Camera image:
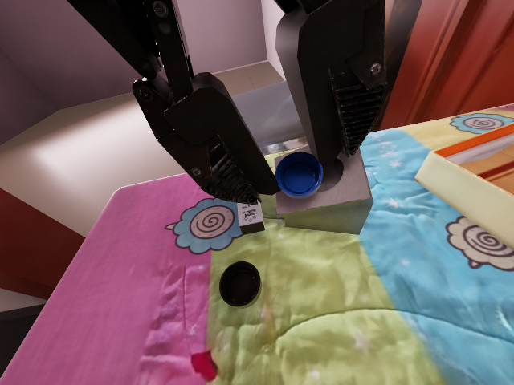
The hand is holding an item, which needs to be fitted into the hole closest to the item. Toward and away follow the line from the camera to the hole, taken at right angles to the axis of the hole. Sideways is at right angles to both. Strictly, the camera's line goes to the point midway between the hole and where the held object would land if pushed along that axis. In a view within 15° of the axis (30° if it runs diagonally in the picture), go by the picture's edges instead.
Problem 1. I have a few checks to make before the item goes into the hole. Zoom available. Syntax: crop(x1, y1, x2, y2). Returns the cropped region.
crop(260, 120, 380, 240)
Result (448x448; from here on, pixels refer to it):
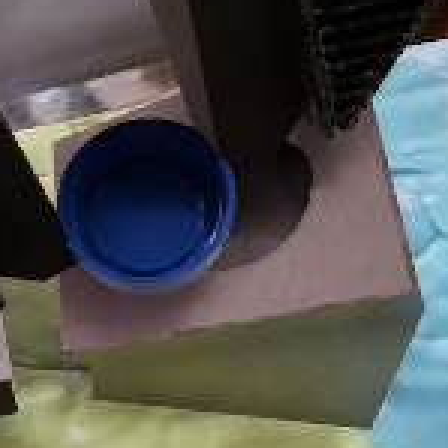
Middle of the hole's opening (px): (223, 192)
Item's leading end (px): (147, 221)
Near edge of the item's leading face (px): (198, 278)
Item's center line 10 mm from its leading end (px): (144, 205)
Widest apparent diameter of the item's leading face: 157 px
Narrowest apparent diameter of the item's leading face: 144 px
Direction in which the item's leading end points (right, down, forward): [0.28, 0.23, 0.93]
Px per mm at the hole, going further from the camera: 4.3
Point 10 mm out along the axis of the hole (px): (205, 173)
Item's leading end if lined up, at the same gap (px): (207, 175)
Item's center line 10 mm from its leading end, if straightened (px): (125, 203)
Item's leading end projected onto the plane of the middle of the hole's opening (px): (165, 235)
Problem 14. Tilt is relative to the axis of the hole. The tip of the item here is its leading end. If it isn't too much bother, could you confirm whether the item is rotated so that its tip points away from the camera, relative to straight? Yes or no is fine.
Yes
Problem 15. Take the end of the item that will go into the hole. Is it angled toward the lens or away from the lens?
Away from the lens
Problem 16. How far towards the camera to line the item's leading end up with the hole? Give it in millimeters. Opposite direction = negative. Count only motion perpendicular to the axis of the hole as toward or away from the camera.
2.2
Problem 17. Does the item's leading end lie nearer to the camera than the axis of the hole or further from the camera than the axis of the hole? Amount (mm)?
2.2 mm further
